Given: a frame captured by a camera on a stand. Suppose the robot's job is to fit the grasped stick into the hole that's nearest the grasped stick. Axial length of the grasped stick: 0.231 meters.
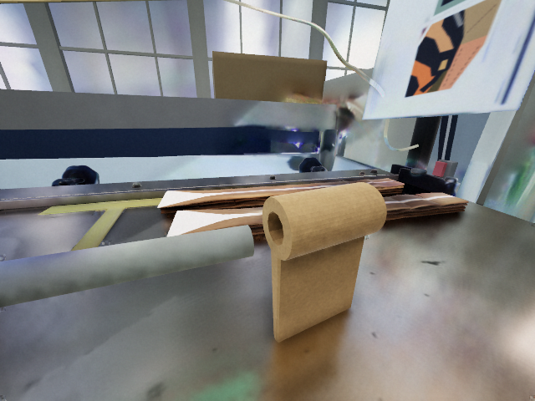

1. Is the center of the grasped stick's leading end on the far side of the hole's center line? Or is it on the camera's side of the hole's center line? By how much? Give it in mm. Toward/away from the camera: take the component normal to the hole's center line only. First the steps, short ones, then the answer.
Leading end at x=249, y=240, hole at x=275, y=228
Gap along the axis ≈ 9.0 mm
Pushed straight in, it lands at x=269, y=235
Its miss has a component of 7.2 px away from the camera
Scale that way ≈ 0.97 px/mm
Offset = 7.2 / 0.97 = 7.4 mm
Answer: 7.4 mm to the far side

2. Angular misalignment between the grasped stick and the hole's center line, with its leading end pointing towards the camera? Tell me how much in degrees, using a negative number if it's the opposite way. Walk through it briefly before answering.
Leading end at x=249, y=240
50 mm back along its center line: x=99, y=267
If it were straight, that would be at x=96, y=278
The difference has a component of 3.5 px away from the camera
At about 1.21 px/mm, that's 3.5 / 1.21 = 2.9 mm
Its back end leans asin(2.9 / 50) = 3° that way, so its leading end points towards the camera
Answer: 3

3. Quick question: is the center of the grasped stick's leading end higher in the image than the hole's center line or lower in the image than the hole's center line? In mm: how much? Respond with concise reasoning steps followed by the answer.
Leading end at x=249, y=240, hole at x=275, y=228
Gap along the axis ≈ 9.0 mm
Pushed straight in, it lands at x=269, y=235
Its miss has a component of 5.9 px down in the image
Scale that way ≈ 2.49 px/mm
Offset = 5.9 / 2.49 = 2.4 mm
Answer: 2.4 mm lower

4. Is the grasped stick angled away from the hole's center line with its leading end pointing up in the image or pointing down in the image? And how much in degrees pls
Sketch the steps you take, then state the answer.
Leading end at x=249, y=240
50 mm back along its center line: x=99, y=267
If it were straight, that would be at x=96, y=278
The difference has a component of 10.5 px up in the image
At about 3.24 px/mm, that's 10.5 / 3.24 = 3.2 mm
Its back end leans asin(3.2 / 50) = 4° that way, so its leading end points down in the image
Answer: 4° down
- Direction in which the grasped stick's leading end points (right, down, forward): [0.94, -0.10, 0.34]
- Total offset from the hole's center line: 7.8 mm
